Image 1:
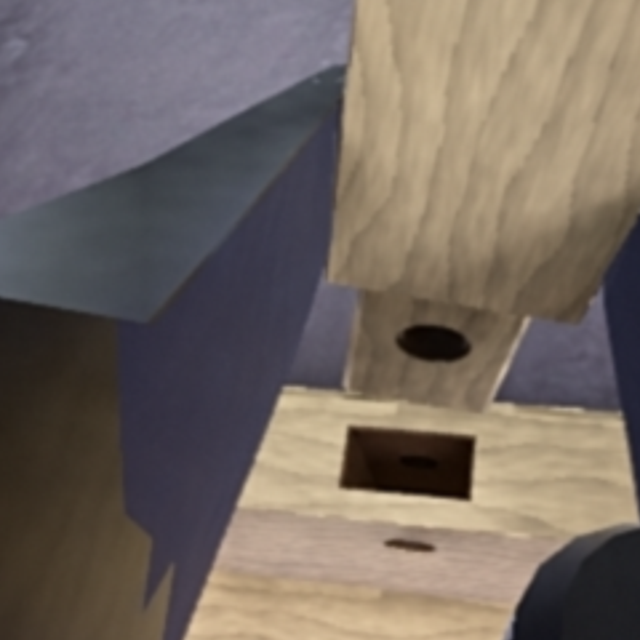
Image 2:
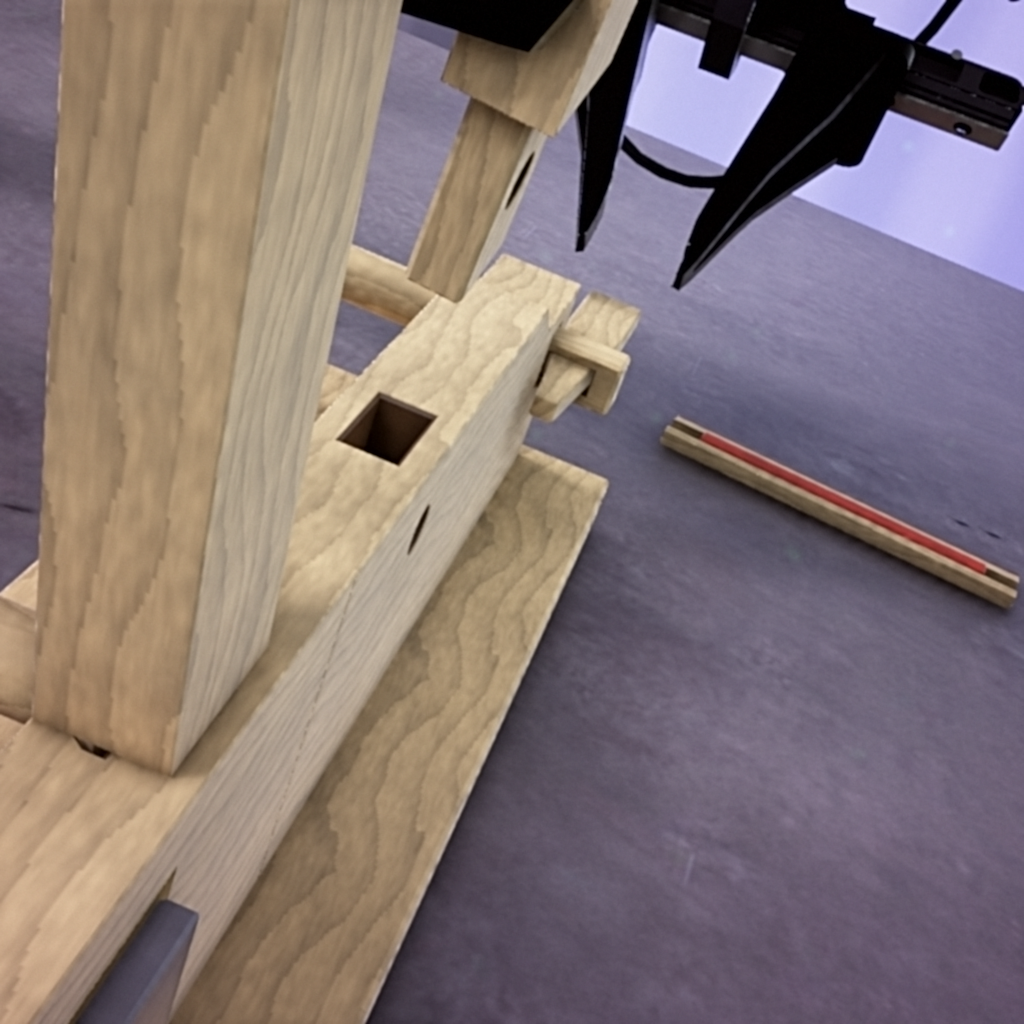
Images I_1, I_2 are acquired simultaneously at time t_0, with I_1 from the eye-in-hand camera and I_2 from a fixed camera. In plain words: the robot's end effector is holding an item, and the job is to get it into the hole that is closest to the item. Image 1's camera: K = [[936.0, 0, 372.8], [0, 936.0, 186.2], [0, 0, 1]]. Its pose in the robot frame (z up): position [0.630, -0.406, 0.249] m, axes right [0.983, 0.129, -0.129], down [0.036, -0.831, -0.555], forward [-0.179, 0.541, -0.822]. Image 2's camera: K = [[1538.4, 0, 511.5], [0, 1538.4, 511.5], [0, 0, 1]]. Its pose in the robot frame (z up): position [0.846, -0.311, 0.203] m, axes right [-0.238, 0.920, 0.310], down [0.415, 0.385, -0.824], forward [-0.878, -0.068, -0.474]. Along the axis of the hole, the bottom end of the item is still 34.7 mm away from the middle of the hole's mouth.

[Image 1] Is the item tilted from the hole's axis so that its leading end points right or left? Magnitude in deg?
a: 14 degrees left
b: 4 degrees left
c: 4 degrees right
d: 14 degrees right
a

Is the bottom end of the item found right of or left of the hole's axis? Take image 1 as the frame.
right

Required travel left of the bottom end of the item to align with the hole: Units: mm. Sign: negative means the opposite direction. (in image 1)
5
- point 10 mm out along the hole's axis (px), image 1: (401, 443)
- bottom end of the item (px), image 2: (453, 262)

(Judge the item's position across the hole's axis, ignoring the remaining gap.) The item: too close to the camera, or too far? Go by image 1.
Too far

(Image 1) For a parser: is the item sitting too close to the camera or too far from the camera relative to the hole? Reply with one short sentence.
It is too far from the camera.
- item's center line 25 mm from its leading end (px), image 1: (443, 289)

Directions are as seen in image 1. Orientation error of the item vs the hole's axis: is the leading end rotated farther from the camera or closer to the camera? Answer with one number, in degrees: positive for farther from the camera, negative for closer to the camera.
-1
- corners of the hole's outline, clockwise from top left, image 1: (349, 426), (473, 436), (469, 499), (340, 486)
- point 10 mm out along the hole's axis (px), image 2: (404, 377)

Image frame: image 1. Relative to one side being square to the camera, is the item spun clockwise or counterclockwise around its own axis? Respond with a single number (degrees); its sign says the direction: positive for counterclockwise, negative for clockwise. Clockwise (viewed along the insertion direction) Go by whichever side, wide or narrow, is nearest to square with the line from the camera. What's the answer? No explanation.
9
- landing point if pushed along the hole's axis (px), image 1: (434, 449)
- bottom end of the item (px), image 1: (417, 375)
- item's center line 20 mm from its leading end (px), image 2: (493, 161)
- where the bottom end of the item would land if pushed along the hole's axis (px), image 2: (394, 442)
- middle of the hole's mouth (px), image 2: (388, 427)
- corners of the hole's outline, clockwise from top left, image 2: (380, 392), (436, 415), (398, 464), (337, 439)
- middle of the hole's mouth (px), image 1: (407, 461)
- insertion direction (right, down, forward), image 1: [0.13, 0.55, 0.82]

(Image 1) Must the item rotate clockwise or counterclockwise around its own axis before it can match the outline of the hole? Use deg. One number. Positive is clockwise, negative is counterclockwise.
0
